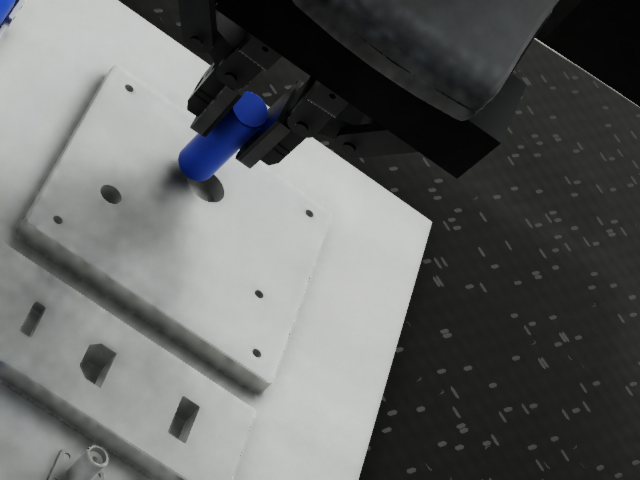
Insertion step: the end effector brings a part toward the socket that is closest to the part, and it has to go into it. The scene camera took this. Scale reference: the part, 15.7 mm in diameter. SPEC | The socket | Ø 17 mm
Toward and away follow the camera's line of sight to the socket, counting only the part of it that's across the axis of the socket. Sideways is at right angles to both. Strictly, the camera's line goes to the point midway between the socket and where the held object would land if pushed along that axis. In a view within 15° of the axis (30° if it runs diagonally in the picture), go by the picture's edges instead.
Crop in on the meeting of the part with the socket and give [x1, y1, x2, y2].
[140, 90, 320, 270]
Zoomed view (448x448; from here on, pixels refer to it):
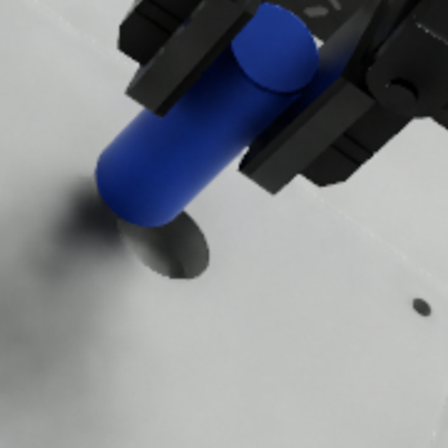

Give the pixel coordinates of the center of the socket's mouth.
(163, 235)

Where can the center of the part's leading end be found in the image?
(139, 183)

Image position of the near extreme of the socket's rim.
(141, 261)

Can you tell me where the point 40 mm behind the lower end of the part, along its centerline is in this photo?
(248, 74)

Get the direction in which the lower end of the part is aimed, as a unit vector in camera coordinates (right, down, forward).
[-0.47, 0.39, 0.79]

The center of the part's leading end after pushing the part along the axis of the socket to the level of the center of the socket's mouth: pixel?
(121, 204)

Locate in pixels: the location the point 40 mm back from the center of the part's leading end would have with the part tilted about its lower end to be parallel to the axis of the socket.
(271, 28)

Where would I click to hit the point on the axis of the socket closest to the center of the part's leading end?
(181, 215)

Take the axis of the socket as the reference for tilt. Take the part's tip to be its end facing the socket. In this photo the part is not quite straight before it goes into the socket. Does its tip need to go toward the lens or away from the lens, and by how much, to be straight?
Toward the lens, 16.0°
